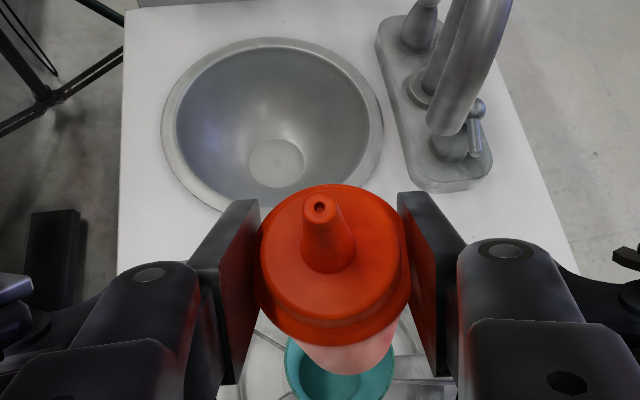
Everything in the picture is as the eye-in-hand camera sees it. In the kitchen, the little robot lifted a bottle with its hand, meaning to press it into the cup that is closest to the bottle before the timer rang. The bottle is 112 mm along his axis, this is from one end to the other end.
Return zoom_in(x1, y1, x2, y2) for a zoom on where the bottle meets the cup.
zoom_in(240, 50, 590, 400)
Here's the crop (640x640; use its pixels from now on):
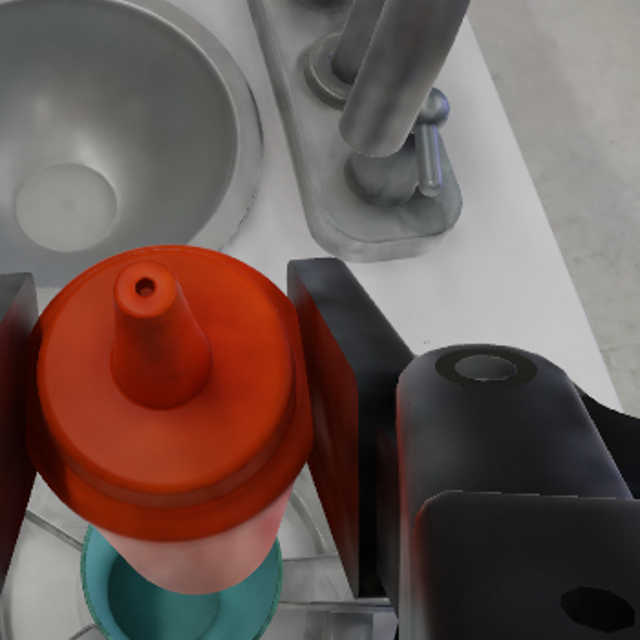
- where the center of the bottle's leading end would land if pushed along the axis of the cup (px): (178, 532)
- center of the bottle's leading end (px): (194, 504)
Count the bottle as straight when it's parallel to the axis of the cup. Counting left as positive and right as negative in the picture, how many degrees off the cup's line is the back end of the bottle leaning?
8.1°
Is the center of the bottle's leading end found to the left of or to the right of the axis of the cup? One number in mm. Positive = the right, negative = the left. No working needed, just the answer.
-1
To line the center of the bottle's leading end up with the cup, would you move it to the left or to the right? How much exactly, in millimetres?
right, 1 mm
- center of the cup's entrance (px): (182, 563)
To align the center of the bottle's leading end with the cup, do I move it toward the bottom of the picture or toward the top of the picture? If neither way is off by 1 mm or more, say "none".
down
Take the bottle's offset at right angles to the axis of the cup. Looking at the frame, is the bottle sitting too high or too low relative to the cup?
Too high
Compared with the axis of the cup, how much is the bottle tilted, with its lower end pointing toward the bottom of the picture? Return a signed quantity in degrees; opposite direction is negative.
-1.3
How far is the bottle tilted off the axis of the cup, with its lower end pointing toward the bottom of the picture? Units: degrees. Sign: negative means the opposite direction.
-1.3
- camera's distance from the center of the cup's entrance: 21.8 cm
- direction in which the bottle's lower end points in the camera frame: [0.09, 0.41, 0.91]
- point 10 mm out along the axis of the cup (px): (186, 558)
